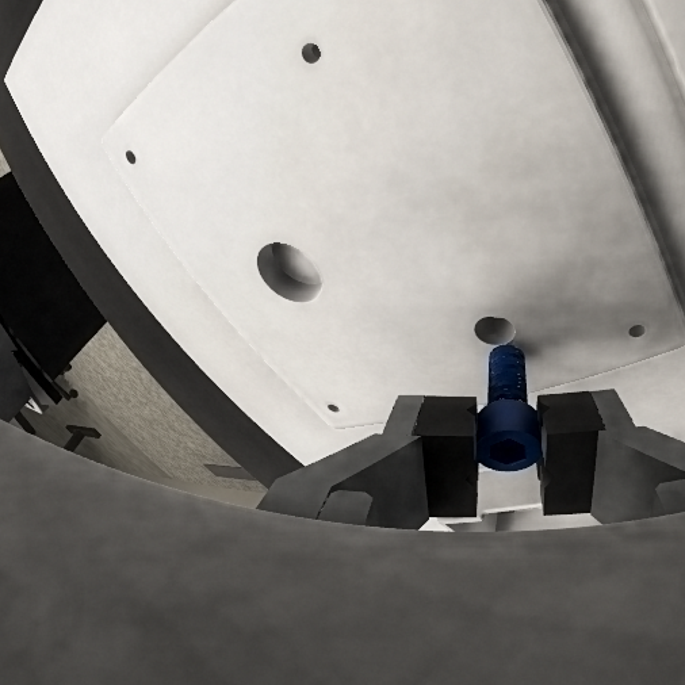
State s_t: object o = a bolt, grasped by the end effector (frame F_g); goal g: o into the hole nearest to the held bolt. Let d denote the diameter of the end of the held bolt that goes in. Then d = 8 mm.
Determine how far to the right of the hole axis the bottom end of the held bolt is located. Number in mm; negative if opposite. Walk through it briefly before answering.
Leading end at (506, 357), hole at (494, 331)
Gap along the axis ≈ 2.6 mm
Pushed straight in, it lands at (507, 348)
Its miss has a component of 15.6 px right
Scale that way ≈ 4.42 px/mm
Offset = 15.6 / 4.42 = 3.5 mm
So: 3.5
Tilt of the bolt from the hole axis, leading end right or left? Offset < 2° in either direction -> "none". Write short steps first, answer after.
Leading end at (506, 357)
20 mm back along its center line: (507, 420)
If it were straight, that would be at (497, 428)
The difference has a component of 9.0 px right
At about 5.15 px/mm, that's 9.0 / 5.15 = 1.7 mm
Its rear end leans asin(1.7 / 20) = 5° that way, so its leading end points left
So: Left
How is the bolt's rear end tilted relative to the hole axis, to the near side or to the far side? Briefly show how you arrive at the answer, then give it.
Leading end at (506, 357)
20 mm back along its center line: (507, 420)
If it were straight, that would be at (497, 428)
The difference has a component of 8.4 px to the near side
At about 2.82 px/mm, that's 8.4 / 2.82 = 3.0 mm
Its rear end leans asin(3.0 / 20) = 9° that way, so its leading end points to the far side
So: Near side
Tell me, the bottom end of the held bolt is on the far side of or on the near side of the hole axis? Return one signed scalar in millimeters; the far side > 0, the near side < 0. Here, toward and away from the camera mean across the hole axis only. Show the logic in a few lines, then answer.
Leading end at (506, 357), hole at (494, 331)
Gap along the axis ≈ 2.6 mm
Pushed straight in, it lands at (507, 348)
Its miss has a component of 15.5 px to the far side
Scale that way ≈ 3.05 px/mm
Offset = 15.5 / 3.05 = 5.1 mm
So: 5.1
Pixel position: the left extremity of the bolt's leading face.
(488, 355)
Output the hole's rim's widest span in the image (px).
40 px
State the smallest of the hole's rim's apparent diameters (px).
28 px
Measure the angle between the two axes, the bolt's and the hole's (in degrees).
10°
